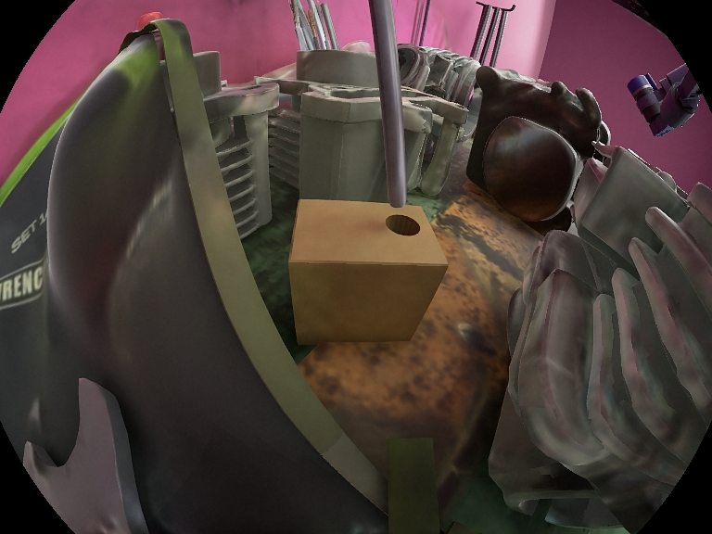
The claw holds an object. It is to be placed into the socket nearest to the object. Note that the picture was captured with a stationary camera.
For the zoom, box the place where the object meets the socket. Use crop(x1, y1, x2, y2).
crop(300, 100, 470, 270)
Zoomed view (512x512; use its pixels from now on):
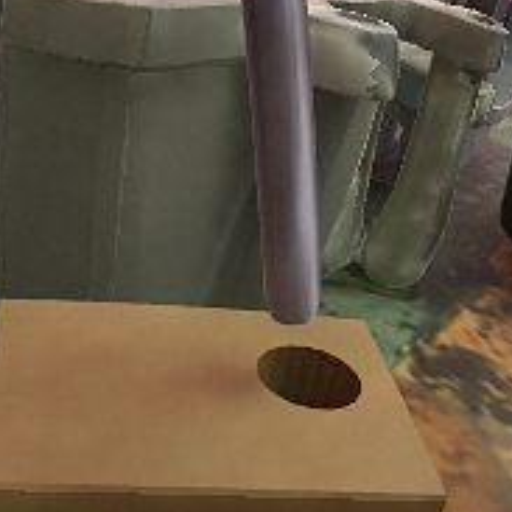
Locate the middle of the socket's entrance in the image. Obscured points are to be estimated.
(309, 376)
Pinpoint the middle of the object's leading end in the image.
(293, 313)
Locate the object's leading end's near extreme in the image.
(290, 327)
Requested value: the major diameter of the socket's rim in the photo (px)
108 px
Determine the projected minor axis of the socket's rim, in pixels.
59 px
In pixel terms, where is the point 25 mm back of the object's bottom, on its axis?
(278, 49)
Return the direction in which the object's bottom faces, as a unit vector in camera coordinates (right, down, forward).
[0.12, 0.73, 0.67]
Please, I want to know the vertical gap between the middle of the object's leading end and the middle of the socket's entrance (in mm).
7.9 mm
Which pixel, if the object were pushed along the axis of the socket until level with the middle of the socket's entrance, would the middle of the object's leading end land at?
(277, 380)
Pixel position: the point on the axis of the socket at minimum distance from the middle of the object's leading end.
(327, 310)
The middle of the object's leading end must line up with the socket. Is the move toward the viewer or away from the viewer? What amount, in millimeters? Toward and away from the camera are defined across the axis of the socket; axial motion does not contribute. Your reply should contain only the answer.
Away, 2.3 mm
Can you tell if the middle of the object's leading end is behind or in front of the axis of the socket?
In front
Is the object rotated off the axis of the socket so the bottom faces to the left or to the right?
Right
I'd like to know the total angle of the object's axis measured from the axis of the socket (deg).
14°
